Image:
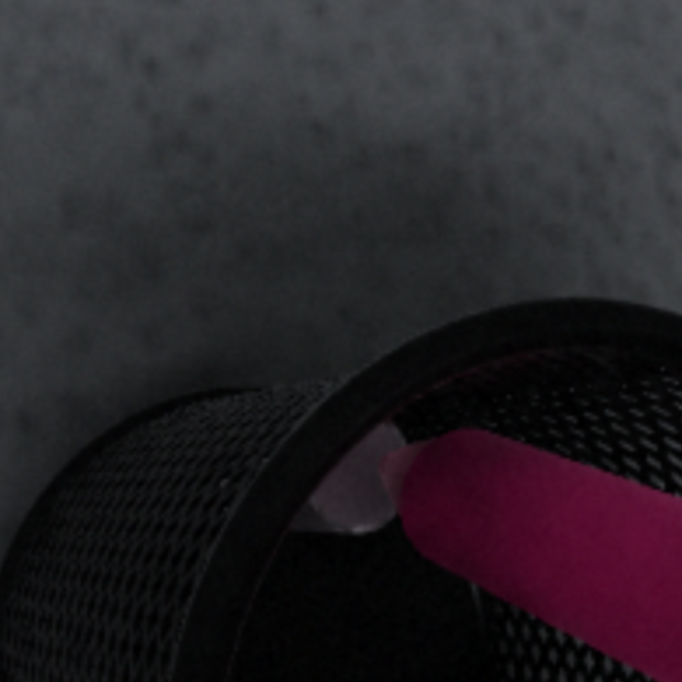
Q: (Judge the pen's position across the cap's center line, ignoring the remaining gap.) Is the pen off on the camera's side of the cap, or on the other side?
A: the camera's side
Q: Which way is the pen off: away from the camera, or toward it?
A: toward
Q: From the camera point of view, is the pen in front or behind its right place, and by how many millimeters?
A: In front, 1.9 mm
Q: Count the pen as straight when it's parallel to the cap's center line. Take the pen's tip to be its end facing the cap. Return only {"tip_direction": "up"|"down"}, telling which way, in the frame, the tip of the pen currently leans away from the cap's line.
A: {"tip_direction": "up"}
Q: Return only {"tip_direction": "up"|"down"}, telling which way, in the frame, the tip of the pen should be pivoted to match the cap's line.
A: {"tip_direction": "down"}
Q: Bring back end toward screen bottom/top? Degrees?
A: Toward screen top, 9.6°
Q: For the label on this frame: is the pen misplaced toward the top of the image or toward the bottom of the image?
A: Top
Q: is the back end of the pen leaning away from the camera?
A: no
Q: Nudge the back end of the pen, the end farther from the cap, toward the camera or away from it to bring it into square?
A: Away from it
